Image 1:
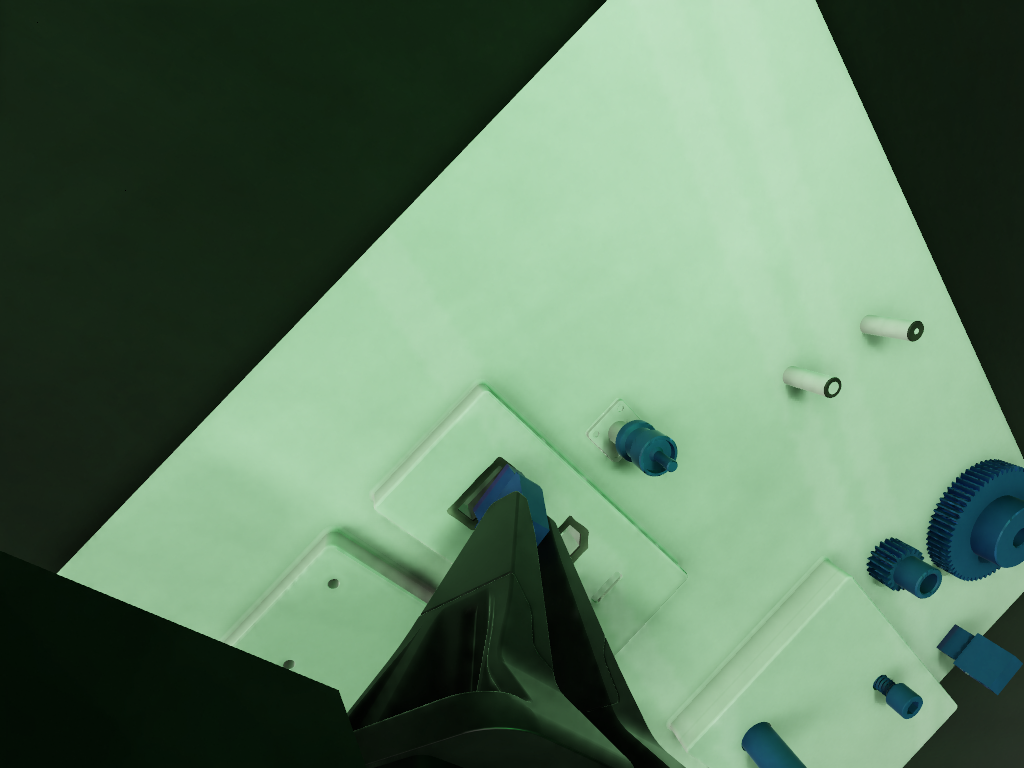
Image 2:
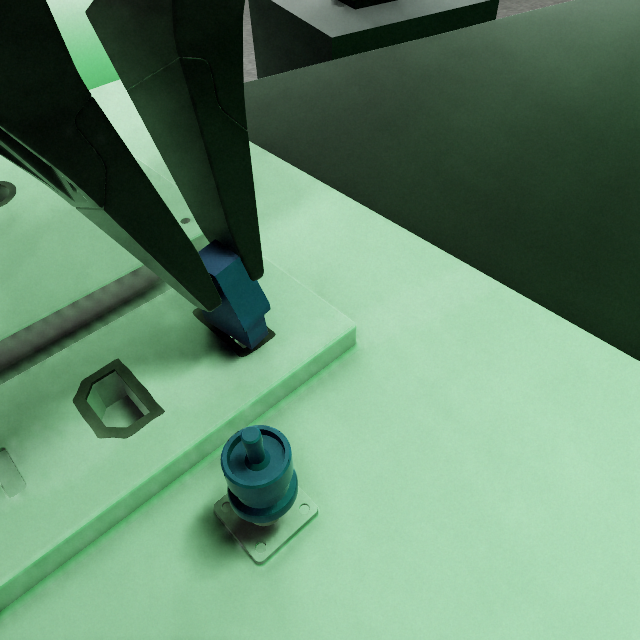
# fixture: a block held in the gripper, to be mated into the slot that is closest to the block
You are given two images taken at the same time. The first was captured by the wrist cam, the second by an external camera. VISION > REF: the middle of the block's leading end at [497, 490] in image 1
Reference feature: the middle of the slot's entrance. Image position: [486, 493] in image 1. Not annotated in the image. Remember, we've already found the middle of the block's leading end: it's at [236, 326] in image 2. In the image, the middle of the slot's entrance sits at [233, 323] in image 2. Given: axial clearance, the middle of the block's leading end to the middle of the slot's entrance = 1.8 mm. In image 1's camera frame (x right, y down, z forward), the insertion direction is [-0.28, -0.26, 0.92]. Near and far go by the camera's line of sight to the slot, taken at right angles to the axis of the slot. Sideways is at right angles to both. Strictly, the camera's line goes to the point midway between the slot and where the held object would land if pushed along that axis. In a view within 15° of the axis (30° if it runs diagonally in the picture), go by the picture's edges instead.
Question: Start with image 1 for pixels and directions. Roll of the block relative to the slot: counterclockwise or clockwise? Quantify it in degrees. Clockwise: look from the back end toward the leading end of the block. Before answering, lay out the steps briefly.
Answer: Across its leading end, its midline runs from [480, 513] to [514, 467]
Matched to the slot, that would run from [477, 511] to [517, 469]
So it's rolled about 8° counterclockwise
Final answer: 8 degrees counterclockwise
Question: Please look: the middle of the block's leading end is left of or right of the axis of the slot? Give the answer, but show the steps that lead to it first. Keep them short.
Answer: Leading end at [497, 490], slot at [486, 493]
Gap along the axis ≈ 1.8 mm
Pushed straight in, it lands at [495, 488]
Its miss has a component of 11.1 px right
Scale that way ≈ 3.15 px/mm
Offset = 11.1 / 3.15 = 3.5 mm
Final answer: Right
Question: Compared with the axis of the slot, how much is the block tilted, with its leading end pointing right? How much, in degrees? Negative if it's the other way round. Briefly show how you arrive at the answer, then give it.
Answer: Leading end at [497, 490]
10 mm back along its center line: [507, 507]
If it were straight, that would be at [505, 506]
The difference has a component of 0.8 px right
At about 3.37 px/mm, that's 0.8 / 3.37 = 0.2 mm
Its back end leans asin(0.2 / 10) = 1° that way, so its leading end points left
Final answer: -1
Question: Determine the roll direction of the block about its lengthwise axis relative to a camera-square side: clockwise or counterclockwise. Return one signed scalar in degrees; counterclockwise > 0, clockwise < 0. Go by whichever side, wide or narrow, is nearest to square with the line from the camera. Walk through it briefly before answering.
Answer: Across its leading end, its midline runs from [480, 513] to [514, 467]
Square to the camera, that would run from [472, 506] to [521, 475]
So it's rolled about 25° counterclockwise
Final answer: 25
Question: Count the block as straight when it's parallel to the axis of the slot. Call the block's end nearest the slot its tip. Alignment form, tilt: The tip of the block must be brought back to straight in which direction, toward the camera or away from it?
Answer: The tip must be brought back 4° away from the camera.
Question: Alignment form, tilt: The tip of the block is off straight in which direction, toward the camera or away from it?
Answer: The tip is off straight by 4° toward the camera.
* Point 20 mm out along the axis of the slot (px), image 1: [502, 526]
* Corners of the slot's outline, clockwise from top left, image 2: [202, 312], [223, 299], [265, 334], [243, 349]
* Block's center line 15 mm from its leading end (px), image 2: [224, 288]
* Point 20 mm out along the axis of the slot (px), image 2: [221, 269]
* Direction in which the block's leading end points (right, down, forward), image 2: [0.08, 0.65, 0.76]
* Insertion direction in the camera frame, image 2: [0.03, 0.69, 0.73]
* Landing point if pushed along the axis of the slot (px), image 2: [237, 331]
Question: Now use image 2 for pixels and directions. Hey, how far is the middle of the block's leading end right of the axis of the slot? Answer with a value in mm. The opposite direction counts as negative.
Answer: 0.6
